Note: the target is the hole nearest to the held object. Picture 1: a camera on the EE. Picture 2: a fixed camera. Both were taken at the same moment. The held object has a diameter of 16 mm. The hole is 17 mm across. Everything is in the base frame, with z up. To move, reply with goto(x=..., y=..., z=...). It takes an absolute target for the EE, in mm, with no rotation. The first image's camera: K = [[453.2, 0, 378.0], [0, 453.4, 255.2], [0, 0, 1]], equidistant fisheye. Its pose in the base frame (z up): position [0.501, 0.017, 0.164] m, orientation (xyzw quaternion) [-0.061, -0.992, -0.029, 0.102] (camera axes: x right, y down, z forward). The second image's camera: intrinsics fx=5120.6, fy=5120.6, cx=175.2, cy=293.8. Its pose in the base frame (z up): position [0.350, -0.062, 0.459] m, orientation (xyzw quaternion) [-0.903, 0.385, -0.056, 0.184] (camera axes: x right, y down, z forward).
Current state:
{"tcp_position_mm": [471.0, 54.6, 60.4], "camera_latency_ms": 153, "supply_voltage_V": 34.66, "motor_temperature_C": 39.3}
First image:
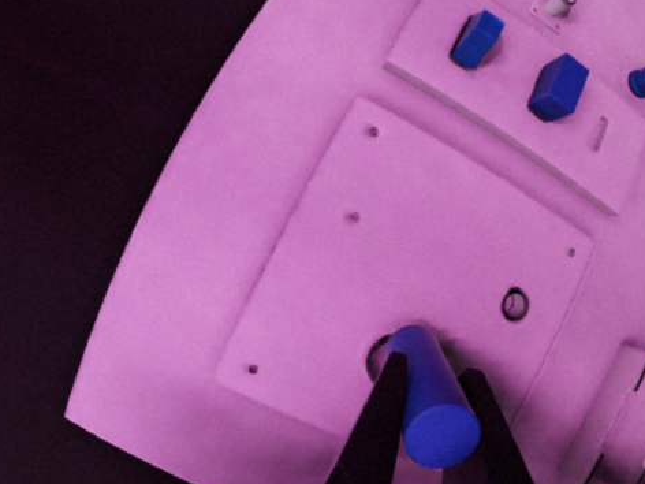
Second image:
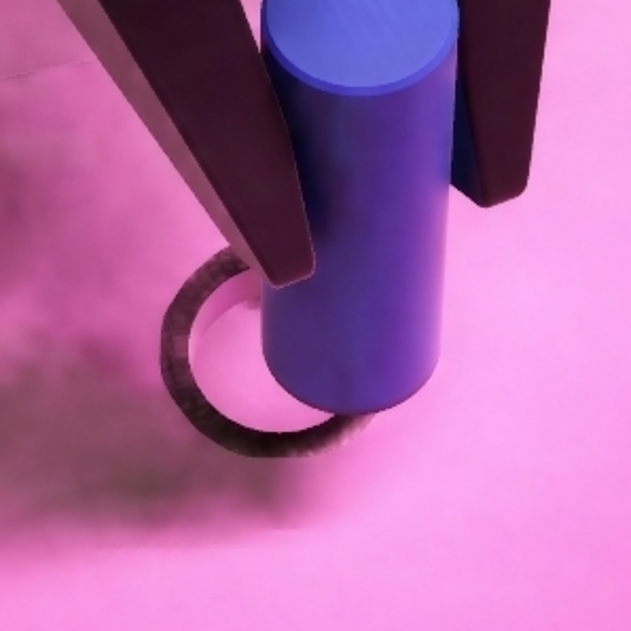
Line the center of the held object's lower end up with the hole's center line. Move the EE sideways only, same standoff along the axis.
goto(x=471.8, y=64.8, z=60.4)
